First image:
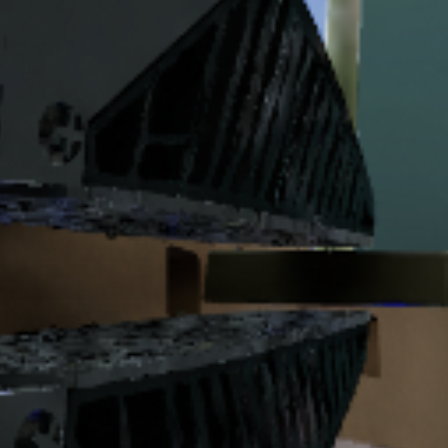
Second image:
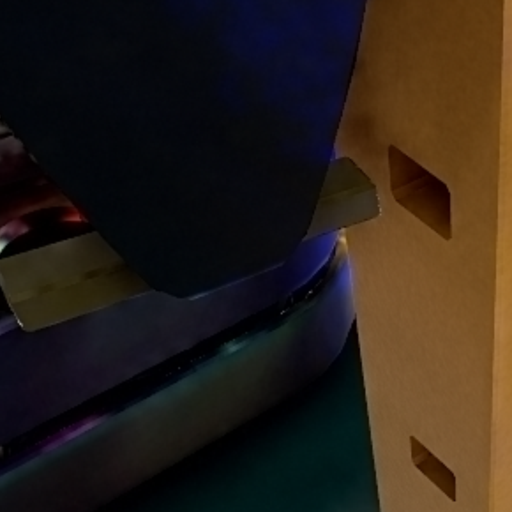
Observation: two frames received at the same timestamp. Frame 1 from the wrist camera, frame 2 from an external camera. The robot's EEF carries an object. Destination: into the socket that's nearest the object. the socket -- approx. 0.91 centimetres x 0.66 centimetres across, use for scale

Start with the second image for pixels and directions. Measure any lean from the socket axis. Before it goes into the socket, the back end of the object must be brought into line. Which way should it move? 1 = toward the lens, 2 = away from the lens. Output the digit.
1

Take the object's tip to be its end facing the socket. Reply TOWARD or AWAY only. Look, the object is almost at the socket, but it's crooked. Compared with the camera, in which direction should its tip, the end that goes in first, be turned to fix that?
AWAY

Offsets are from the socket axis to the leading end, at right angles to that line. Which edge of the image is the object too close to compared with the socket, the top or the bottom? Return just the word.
top

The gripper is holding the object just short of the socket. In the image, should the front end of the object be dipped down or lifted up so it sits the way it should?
up

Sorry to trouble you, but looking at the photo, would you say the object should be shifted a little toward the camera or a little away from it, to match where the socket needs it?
away
